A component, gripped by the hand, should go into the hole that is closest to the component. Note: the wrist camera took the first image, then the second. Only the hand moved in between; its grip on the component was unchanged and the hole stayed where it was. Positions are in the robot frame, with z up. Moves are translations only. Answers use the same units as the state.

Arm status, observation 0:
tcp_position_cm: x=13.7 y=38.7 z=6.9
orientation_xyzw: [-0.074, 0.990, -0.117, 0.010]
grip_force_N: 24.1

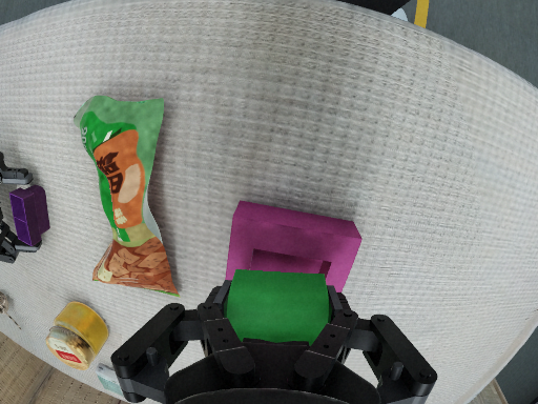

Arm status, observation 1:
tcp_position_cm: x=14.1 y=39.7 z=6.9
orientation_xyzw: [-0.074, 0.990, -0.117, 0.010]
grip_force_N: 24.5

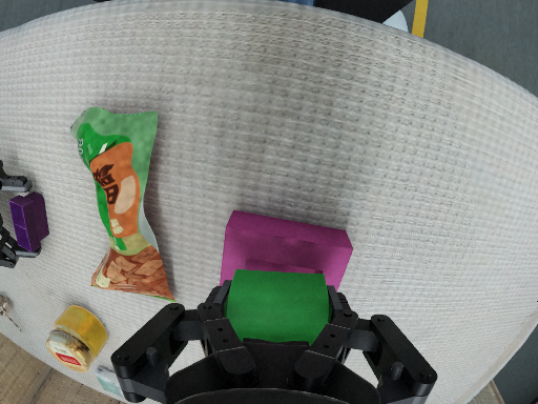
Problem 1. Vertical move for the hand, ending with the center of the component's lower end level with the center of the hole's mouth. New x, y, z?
x=14.1 y=39.7 z=4.0

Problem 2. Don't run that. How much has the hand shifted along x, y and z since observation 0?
x=0.4 y=1.0 z=0.0

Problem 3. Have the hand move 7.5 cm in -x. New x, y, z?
x=6.6 y=39.7 z=6.9
